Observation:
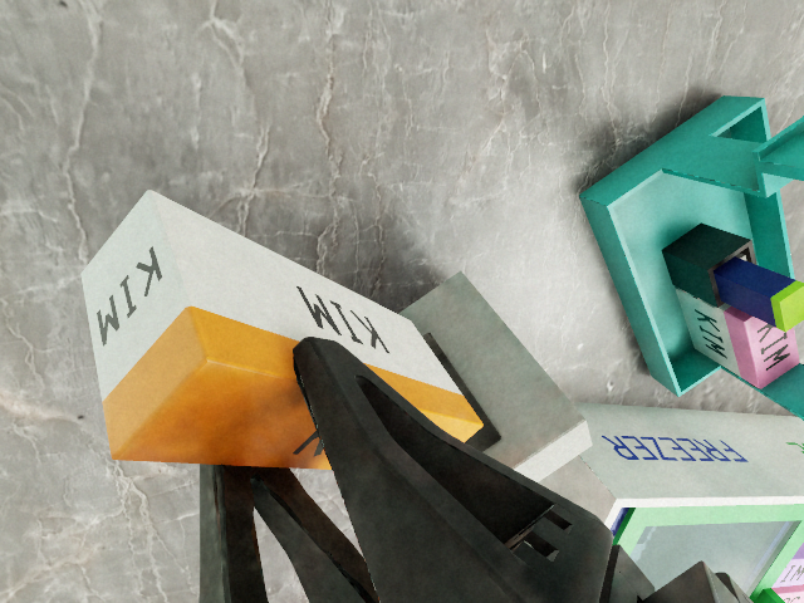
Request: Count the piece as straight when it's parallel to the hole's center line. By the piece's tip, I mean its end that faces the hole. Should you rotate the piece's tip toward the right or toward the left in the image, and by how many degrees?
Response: Toward the left, 12°

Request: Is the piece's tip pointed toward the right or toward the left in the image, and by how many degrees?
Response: Toward the right, 12°

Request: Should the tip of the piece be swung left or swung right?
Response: It should be swung left.

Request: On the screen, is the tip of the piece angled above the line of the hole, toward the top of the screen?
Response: Yes

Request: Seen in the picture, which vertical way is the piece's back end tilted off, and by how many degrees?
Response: Down, 11°
